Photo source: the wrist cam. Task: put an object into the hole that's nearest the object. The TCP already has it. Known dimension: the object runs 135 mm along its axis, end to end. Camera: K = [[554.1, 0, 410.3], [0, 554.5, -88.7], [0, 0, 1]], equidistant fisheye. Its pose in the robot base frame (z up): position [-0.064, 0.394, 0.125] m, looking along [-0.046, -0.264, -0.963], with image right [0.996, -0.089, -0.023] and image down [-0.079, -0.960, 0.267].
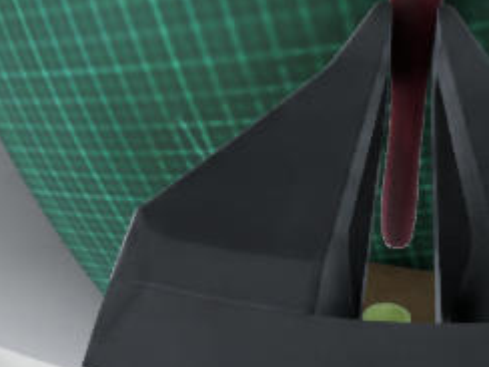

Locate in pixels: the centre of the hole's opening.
[386, 318]
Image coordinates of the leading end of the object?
[396, 244]
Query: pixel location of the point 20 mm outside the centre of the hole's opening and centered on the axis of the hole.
[388, 282]
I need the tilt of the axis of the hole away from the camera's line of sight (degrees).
32°
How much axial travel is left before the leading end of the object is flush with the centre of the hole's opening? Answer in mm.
29.3 mm
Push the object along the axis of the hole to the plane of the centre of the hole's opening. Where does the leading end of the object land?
[393, 301]
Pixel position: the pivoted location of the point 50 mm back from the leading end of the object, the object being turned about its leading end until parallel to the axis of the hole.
[404, 100]
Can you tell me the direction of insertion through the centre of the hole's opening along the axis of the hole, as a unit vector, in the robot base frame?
[-0.14, -0.99, 0.00]
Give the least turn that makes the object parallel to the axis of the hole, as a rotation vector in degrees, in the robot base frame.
[0, 0, 1]
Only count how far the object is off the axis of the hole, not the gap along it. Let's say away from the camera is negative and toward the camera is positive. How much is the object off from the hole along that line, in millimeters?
-6.8 mm
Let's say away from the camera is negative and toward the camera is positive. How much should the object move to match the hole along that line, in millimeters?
+6.8 mm
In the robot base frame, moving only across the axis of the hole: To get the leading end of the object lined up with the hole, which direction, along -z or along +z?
+z
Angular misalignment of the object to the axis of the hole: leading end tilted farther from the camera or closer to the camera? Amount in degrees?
0°
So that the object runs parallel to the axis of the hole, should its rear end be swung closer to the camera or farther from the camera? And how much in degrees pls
0°
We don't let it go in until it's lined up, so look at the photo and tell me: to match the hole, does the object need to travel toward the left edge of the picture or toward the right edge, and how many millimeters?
Toward the left edge, 1.9 mm
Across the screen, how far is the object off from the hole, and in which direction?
1.9 mm to the right
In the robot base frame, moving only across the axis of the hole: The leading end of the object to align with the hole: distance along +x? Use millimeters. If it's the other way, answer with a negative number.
-1.8
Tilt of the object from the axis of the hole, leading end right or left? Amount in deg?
Left, 1°
